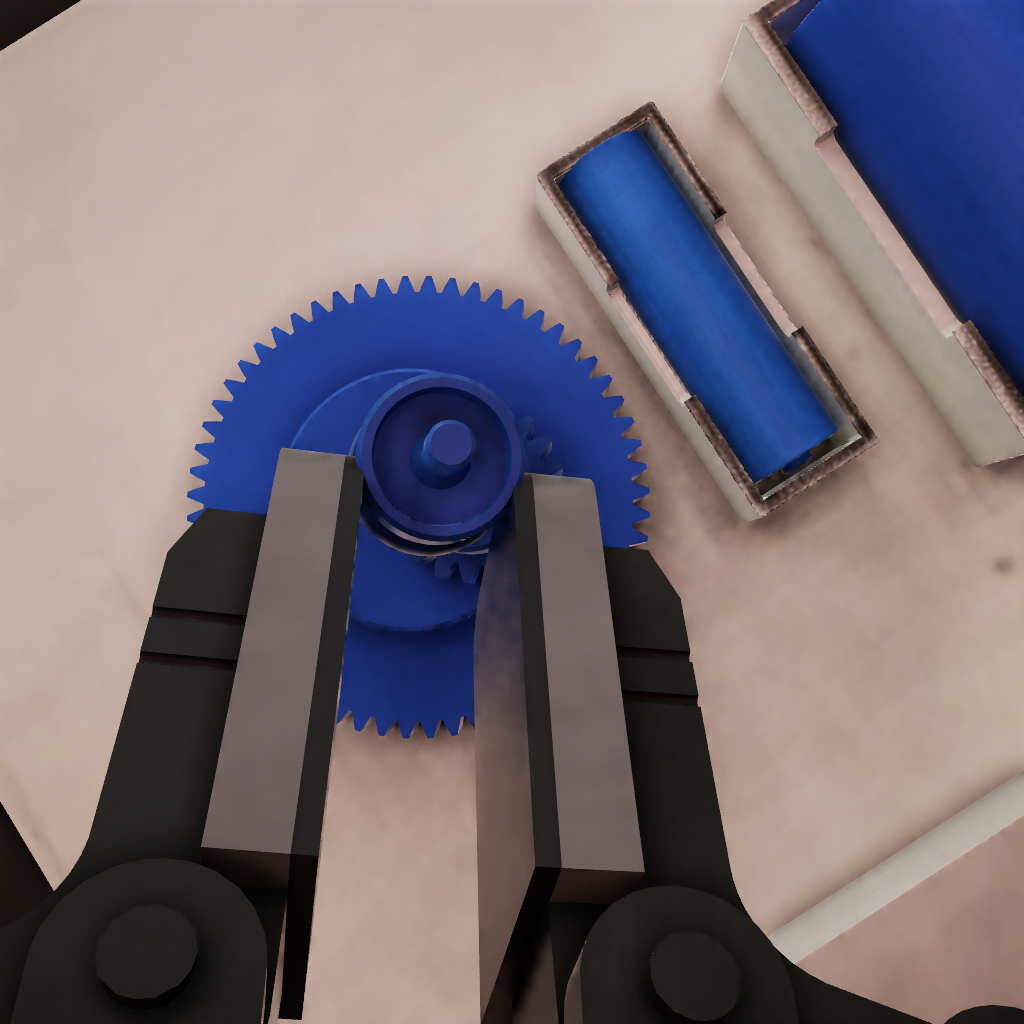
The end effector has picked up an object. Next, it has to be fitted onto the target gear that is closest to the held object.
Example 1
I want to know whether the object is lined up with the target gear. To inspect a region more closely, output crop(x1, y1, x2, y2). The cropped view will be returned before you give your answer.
crop(310, 320, 590, 600)
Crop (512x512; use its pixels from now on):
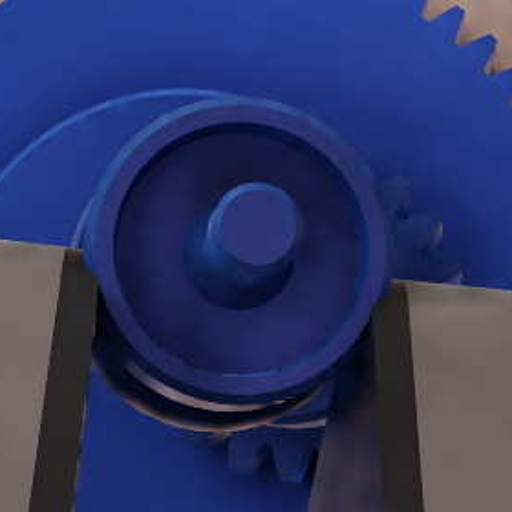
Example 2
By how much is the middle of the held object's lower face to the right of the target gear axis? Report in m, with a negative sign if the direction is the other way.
-0.0021
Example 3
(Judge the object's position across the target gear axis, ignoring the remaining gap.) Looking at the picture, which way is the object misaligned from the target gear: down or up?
Down
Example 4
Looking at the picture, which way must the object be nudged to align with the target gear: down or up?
Up
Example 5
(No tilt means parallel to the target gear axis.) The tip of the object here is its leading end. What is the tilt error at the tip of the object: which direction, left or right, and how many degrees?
Left, 10°
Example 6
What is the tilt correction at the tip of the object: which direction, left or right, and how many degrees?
Right, 10°
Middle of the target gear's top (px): (285, 295)
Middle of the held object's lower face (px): (214, 286)
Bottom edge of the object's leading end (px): (214, 432)
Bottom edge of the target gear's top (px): (285, 424)
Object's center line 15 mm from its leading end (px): (241, 249)
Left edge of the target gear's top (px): (156, 295)
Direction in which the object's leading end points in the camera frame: [-0.15, 0.07, 0.99]
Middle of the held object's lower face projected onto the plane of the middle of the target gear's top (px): (250, 320)
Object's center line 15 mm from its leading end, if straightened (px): (182, 253)
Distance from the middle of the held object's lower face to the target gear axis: 0.0026 m
